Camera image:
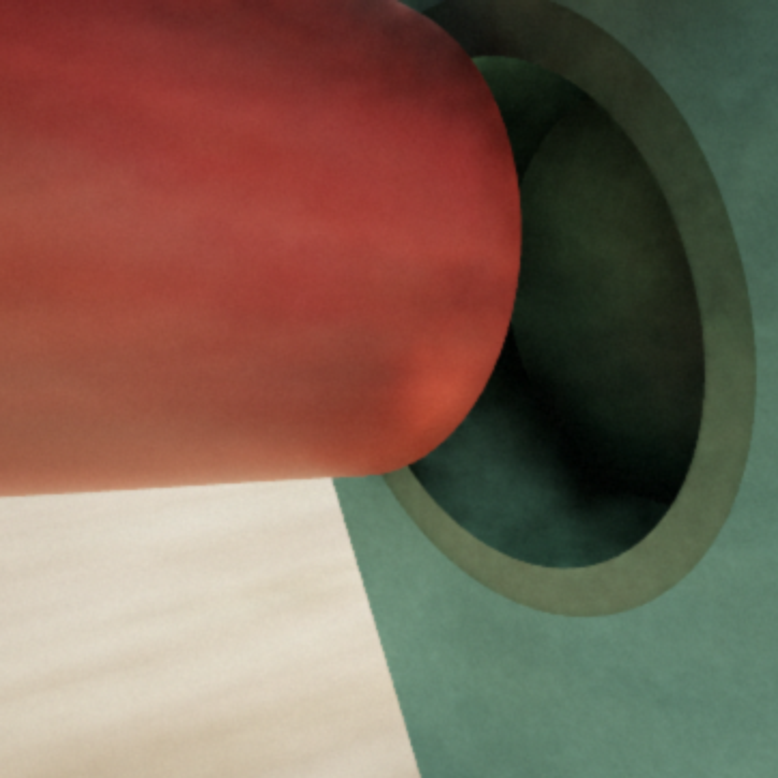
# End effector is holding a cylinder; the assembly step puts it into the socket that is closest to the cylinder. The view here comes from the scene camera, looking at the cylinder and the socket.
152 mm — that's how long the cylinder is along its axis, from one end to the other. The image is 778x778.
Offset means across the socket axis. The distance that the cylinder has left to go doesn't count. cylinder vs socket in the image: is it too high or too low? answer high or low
high
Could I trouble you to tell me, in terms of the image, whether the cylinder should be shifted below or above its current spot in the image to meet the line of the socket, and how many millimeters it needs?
Below, 8.2 mm
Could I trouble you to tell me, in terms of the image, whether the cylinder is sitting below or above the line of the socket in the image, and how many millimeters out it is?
Above, 8.2 mm
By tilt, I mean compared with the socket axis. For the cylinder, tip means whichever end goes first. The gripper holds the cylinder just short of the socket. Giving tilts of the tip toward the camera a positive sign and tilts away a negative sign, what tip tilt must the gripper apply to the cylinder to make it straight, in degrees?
+6.8°
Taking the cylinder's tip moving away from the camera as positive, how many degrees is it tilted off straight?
6.8°
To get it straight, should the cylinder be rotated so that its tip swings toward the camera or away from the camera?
Toward the camera
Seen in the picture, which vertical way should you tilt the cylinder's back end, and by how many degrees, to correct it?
Down, 11.7°
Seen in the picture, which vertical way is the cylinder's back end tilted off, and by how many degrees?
Up, 11.7°
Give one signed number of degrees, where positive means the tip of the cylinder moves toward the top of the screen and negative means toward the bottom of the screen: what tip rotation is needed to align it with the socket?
11.7
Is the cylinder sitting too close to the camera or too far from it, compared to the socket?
Too far
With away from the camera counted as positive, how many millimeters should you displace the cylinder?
-7.8 mm
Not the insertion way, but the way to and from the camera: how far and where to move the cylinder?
7.8 mm closer to the camera
